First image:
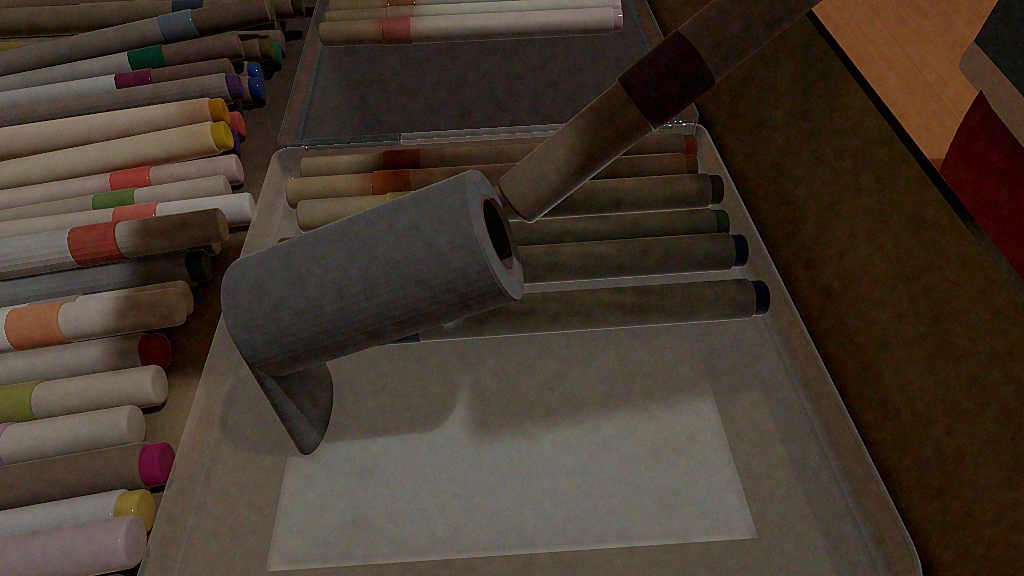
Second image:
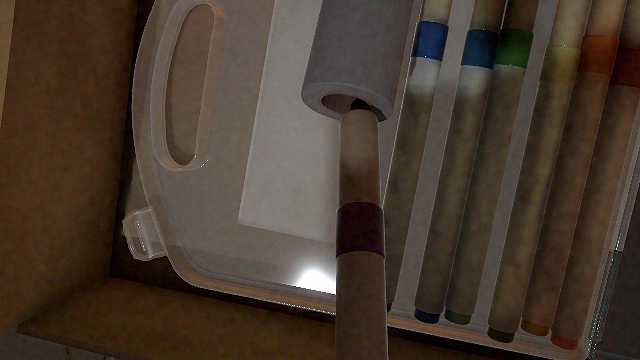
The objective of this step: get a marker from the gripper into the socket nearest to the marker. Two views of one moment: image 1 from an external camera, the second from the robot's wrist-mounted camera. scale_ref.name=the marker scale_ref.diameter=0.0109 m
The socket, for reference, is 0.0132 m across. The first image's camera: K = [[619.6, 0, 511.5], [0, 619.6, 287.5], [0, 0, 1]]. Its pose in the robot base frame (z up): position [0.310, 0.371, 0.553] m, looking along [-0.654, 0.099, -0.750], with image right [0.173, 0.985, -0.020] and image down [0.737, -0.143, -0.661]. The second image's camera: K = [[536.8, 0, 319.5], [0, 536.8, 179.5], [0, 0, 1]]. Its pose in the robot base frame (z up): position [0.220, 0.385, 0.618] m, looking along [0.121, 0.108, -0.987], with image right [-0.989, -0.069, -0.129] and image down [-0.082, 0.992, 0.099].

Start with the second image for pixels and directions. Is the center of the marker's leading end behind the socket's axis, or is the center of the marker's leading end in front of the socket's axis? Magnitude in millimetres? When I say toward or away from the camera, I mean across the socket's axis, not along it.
In front, 2.5 mm
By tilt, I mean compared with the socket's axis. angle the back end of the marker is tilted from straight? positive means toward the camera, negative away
+16°
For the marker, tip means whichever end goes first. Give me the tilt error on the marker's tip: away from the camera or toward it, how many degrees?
Away from the camera, 16°
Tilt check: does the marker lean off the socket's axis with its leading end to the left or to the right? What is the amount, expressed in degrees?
Left, 10°
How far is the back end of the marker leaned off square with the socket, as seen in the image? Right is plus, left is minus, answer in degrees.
10°
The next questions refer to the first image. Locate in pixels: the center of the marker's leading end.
(512, 203)
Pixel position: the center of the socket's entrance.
(498, 234)
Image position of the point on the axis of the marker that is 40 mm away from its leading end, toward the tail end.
(706, 48)
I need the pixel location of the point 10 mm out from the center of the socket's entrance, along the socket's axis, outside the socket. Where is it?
(551, 216)
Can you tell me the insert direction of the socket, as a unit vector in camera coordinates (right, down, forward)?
[-0.92, 0.30, 0.24]
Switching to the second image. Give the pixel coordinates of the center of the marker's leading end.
(358, 119)
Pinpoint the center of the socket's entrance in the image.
(346, 105)
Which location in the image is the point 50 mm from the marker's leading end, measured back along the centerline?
(360, 314)
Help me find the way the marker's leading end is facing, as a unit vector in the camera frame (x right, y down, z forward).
[0.03, -0.87, 0.50]
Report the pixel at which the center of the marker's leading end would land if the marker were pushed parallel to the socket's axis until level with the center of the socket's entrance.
(361, 104)
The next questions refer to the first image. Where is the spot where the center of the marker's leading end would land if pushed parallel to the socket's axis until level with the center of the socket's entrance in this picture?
(492, 210)
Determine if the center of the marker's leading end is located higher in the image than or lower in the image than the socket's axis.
Higher
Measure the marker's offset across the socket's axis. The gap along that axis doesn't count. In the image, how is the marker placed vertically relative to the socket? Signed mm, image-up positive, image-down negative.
+4.3 mm
